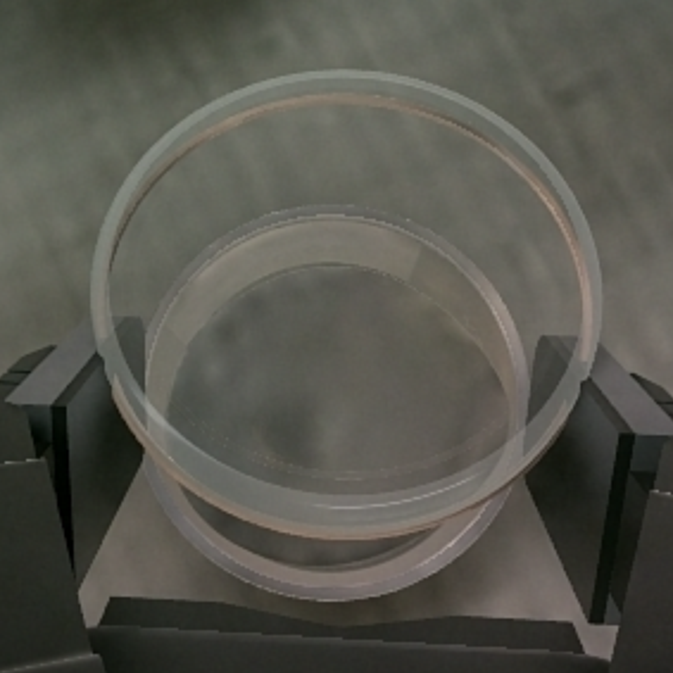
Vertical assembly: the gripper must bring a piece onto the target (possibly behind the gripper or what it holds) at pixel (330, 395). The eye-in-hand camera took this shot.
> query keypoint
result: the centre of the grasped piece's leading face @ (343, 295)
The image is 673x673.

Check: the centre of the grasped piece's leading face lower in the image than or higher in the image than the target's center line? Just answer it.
Higher

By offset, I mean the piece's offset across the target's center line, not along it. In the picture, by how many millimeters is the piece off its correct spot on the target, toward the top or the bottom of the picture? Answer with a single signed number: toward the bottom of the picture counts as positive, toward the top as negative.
-10.9 mm

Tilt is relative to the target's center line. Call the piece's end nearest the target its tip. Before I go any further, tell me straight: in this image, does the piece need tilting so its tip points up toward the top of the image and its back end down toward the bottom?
Yes

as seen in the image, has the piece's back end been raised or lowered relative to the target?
it's been raised.

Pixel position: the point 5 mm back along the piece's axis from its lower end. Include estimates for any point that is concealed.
(344, 276)

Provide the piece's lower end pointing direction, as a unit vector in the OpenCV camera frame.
[0.02, 0.40, 0.92]

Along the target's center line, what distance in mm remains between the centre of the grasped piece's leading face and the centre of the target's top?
Unclear from nearly end-on: roughly 15 to 29 mm. A look from the side would help.

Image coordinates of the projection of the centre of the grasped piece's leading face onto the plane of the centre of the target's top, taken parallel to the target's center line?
(340, 323)

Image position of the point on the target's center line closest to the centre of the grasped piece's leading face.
(331, 379)

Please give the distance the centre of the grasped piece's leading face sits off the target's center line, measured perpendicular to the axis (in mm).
11.0 mm
